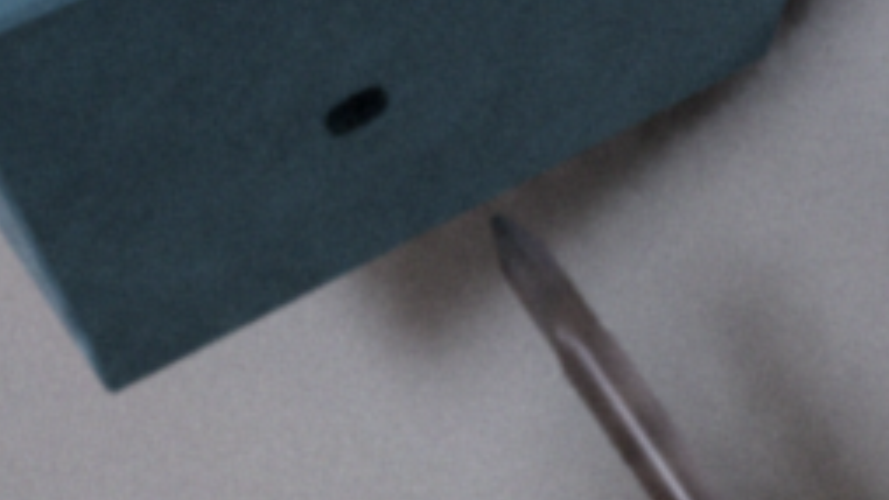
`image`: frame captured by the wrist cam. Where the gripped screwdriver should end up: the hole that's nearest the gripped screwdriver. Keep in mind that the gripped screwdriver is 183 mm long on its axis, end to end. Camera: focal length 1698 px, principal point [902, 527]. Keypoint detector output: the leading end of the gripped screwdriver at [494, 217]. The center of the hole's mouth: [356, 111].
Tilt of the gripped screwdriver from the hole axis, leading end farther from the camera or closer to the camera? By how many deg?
Farther, 1.4 degrees
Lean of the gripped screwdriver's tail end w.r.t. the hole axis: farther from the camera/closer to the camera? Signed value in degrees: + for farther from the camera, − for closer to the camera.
-1.4
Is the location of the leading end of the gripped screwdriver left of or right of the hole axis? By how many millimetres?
Right, 4 mm
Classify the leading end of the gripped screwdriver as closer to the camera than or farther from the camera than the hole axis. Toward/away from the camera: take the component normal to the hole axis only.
Farther
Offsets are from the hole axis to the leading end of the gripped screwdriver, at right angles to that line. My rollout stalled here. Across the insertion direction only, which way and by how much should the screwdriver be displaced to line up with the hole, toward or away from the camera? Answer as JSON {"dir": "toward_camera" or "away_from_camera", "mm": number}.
{"dir": "toward_camera", "mm": 3}
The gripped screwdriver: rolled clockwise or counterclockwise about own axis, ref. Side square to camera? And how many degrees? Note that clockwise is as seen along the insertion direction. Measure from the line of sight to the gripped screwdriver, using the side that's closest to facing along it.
Unclear from this view: probably between 22.0 degrees clockwise and 7.0 degrees counterclockwise. A closer look or another angle would help.
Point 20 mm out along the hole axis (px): [497, 315]
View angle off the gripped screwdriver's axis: 68.5 degrees
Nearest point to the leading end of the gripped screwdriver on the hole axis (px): [442, 236]
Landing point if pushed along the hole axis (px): [409, 95]
